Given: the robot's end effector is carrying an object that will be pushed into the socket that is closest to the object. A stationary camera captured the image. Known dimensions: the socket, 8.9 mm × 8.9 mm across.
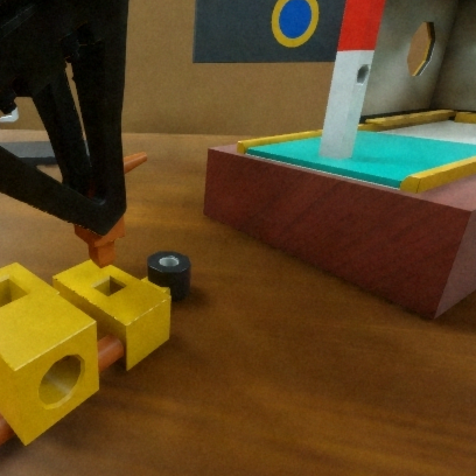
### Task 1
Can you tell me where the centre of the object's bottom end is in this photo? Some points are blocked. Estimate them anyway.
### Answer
(103,263)

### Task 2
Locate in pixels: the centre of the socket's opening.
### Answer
(108,285)

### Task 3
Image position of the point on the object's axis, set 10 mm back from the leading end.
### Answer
(100,242)

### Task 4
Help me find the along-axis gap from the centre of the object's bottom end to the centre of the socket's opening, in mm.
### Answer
6 mm

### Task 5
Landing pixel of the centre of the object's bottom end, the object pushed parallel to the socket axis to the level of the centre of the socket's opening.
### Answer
(103,276)

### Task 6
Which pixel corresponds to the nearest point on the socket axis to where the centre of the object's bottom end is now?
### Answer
(108,272)

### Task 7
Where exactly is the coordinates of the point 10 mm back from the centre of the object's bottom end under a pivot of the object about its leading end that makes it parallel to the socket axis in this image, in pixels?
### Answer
(102,241)

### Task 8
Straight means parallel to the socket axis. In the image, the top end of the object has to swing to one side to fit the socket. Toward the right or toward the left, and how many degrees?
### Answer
Toward the right, 4°

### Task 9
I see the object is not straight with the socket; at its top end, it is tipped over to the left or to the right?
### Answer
It is tipped to the left.

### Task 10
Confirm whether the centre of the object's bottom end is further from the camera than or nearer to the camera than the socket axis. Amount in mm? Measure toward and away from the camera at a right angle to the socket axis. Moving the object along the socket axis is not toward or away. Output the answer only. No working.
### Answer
further, 7 mm

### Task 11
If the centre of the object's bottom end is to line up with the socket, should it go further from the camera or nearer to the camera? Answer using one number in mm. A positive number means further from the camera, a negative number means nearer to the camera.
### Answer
-7

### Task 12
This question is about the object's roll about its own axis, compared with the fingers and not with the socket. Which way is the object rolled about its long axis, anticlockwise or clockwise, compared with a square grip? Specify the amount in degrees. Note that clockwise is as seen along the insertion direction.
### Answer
clockwise, 8 deg

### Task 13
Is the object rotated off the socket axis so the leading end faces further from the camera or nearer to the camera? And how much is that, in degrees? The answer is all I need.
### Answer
further, 4 deg

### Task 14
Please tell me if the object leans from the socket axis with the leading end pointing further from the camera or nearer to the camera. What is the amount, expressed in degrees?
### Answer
further, 4 deg

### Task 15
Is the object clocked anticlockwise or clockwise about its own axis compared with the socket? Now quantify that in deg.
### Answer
clockwise, 10 deg

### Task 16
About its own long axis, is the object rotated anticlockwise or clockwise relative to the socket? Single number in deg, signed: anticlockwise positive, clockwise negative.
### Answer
-10
